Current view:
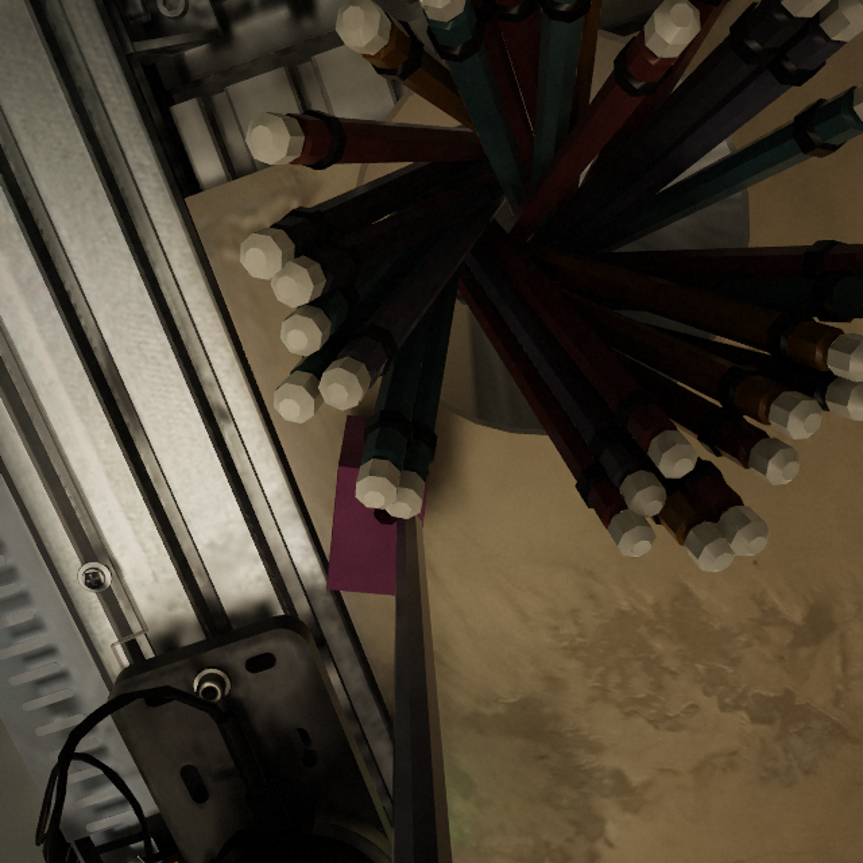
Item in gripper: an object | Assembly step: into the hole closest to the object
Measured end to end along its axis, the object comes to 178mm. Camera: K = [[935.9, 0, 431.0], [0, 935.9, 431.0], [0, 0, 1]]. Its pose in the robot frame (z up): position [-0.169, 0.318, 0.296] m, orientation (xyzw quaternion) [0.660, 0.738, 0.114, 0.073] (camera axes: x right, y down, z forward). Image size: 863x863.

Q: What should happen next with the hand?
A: Swing the object's back end 6° away from the viewer, pivoting on its leading end. Move the object 5.8 mm to the left and 2.6 mm away from the viewer. Then guide it straight in.
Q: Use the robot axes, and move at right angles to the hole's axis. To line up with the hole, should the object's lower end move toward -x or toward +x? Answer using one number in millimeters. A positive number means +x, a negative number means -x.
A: 3.3
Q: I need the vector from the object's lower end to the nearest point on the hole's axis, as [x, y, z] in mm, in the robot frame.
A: [3.3, -5.4, 0.0]
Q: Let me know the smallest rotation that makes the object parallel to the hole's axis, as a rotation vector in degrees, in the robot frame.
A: [-1, 6, 0]
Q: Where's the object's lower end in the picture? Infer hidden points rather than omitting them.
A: (408, 524)
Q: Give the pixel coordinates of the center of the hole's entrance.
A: (387, 511)
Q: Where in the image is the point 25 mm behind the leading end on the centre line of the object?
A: (409, 551)
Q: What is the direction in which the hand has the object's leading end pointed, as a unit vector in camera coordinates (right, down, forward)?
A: [-0.03, -0.17, 0.98]
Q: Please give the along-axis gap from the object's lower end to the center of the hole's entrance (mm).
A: 17.0 mm
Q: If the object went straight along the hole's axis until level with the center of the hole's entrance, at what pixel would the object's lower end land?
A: (407, 502)
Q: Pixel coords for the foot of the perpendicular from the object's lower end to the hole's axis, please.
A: (387, 533)
